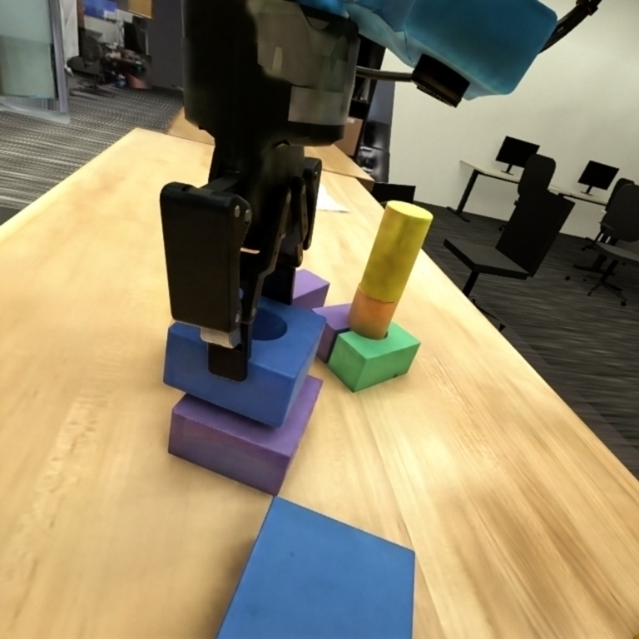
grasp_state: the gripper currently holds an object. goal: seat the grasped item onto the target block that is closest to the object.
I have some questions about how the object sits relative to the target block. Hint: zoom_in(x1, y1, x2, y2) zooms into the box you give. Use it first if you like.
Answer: zoom_in(60, 210, 380, 530)
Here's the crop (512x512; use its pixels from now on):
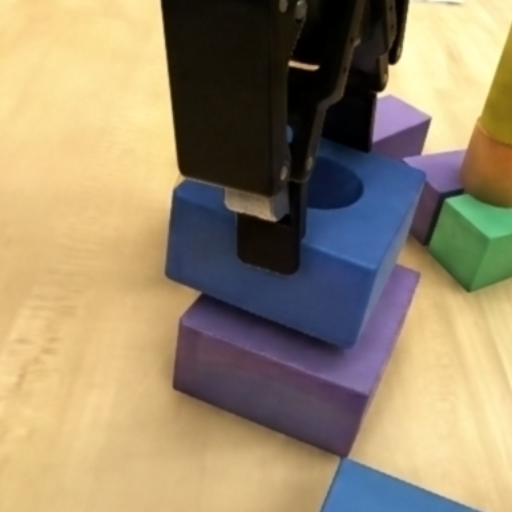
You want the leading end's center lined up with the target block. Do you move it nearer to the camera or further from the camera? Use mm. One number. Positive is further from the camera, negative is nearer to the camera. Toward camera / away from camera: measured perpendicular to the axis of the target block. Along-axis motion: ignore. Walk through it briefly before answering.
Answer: Leading end at (296, 256), target block at (313, 292)
Gap along the axis ≈ 9.4 mm
Pushed straight on, it lands at (293, 274)
Its miss has a component of 14.5 px further from the camera
Scale that way ≈ 1.64 px/mm
Offset = 14.5 / 1.64 = 8.8 mm
Answer: -8.8
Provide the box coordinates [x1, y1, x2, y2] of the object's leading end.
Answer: [158, 183, 407, 353]
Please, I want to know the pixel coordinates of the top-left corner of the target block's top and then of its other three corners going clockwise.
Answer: (269, 214), (423, 271), (371, 396), (176, 319)
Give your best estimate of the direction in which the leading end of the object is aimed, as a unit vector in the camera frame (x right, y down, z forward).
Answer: [-0.25, 0.83, 0.49]
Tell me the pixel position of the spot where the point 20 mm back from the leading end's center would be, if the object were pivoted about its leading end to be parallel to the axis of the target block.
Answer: (304, 217)
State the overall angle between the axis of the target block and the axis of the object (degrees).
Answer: 1
